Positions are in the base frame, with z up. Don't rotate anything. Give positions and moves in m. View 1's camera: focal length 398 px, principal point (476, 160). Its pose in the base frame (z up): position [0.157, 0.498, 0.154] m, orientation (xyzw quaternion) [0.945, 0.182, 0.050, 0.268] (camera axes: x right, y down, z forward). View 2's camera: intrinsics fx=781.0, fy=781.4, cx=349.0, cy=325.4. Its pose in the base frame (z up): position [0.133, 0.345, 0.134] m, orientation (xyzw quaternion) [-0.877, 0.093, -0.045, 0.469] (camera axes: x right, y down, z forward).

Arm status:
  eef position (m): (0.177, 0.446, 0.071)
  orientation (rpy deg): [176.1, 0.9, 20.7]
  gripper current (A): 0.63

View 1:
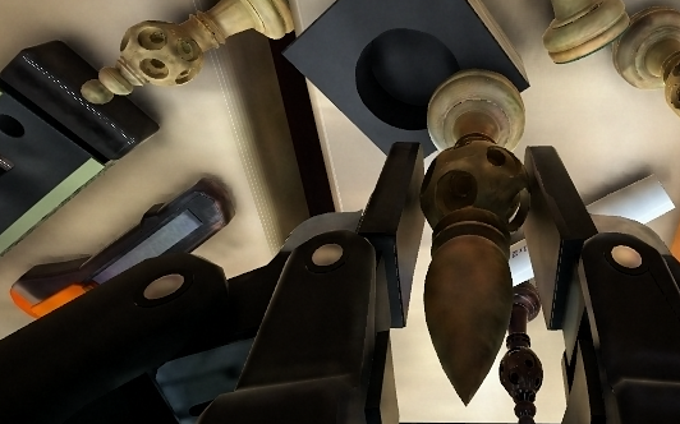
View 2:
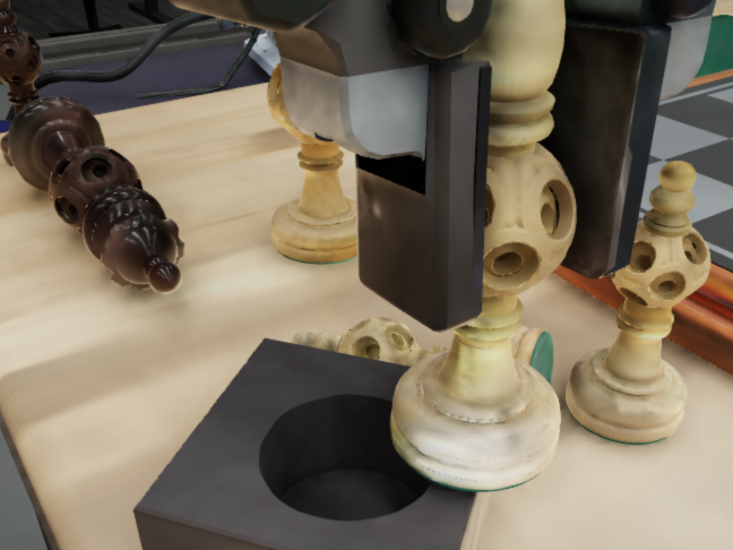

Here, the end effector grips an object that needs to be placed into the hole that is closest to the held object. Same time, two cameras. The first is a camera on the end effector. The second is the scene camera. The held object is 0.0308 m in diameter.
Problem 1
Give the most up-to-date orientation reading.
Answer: [176.1, 0.9, 20.7]
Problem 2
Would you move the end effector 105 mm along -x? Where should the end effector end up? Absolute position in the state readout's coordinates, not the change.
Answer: (0.072, 0.446, 0.071)
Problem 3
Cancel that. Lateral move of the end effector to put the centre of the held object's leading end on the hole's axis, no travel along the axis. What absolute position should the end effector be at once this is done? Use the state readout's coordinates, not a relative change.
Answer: (0.154, 0.447, 0.071)
